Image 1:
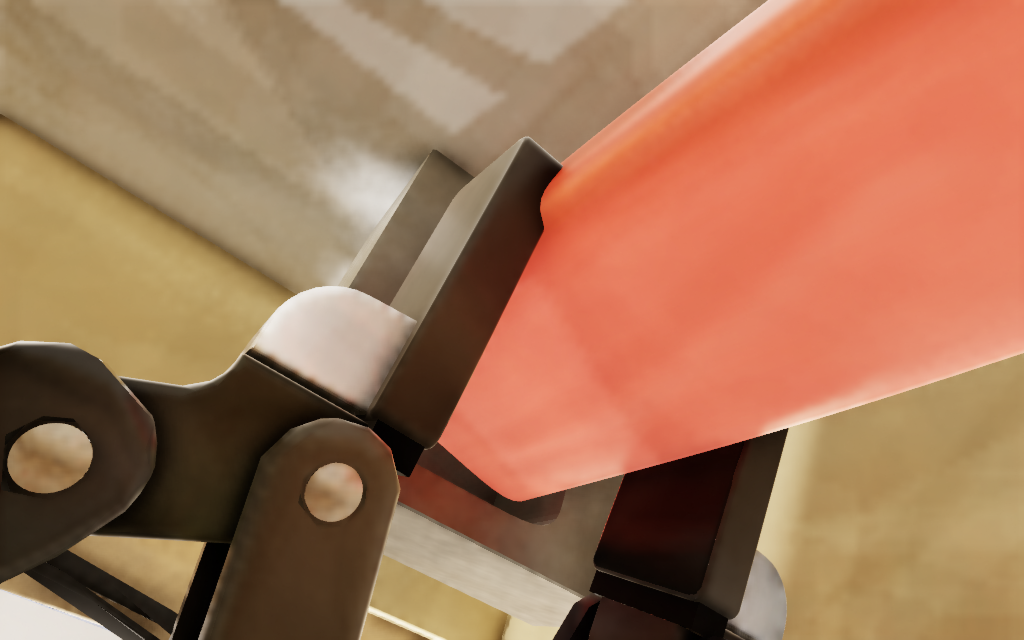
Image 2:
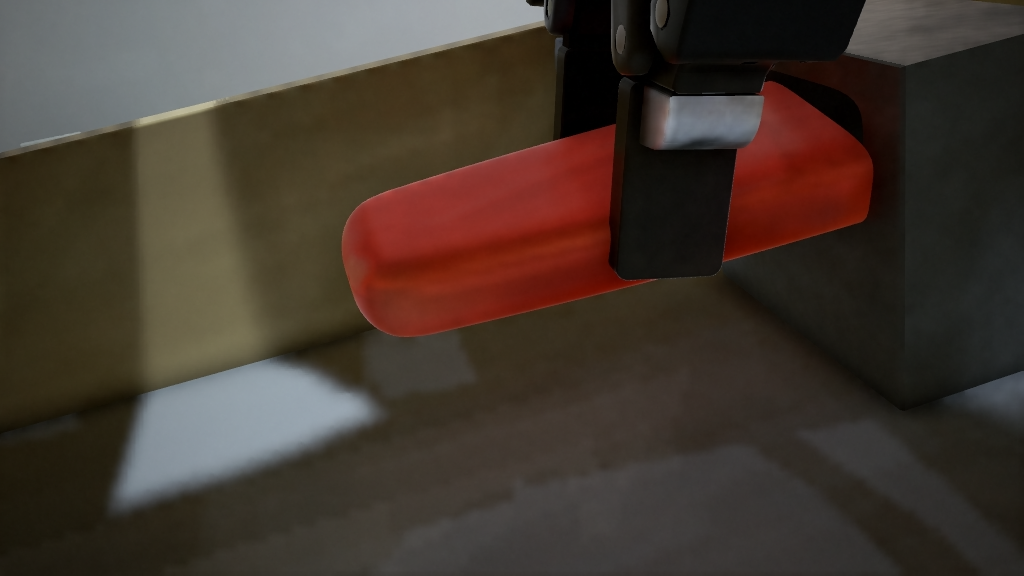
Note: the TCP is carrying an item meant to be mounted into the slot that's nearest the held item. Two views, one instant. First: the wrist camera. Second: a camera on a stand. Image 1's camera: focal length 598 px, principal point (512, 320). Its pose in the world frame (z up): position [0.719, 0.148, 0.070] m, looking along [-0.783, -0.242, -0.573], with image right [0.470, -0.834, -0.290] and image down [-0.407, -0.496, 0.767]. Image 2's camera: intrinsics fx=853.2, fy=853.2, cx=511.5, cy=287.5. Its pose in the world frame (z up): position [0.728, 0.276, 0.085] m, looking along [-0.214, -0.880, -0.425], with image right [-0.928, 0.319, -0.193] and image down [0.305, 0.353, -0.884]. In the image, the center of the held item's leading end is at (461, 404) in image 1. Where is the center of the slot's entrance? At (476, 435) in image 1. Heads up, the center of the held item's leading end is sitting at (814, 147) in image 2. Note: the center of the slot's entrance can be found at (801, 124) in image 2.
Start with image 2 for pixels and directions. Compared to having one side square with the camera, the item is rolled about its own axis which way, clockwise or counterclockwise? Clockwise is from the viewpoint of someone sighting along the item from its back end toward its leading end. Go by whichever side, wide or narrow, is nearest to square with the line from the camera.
Clockwise

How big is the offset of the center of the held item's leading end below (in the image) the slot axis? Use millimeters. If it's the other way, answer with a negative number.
+5.6

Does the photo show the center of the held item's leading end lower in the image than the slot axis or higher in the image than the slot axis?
Lower

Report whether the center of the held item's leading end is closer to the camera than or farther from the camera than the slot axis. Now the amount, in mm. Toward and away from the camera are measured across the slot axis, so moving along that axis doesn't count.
Closer, 3.5 mm

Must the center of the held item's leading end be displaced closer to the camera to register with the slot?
No

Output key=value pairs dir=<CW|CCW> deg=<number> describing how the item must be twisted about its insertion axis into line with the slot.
dir=CCW deg=12

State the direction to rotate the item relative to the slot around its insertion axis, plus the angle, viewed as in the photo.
counterclockwise, 12°

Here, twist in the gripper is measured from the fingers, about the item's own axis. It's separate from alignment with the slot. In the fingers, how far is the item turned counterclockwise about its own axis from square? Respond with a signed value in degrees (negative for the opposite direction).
-12

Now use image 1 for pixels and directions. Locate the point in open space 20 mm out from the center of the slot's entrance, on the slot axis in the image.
(534, 409)

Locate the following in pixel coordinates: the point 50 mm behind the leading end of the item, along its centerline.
(640, 307)

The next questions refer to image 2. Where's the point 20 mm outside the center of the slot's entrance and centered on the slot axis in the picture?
(720, 147)

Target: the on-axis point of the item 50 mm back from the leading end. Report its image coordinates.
(604, 205)

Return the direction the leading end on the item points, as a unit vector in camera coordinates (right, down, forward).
[0.95, -0.28, 0.14]

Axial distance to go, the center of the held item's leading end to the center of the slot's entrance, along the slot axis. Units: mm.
0.2 mm

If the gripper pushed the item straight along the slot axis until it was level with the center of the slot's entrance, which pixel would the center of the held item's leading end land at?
(815, 146)

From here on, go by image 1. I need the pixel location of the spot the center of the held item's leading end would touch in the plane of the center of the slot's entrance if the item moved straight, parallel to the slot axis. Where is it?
(461, 404)
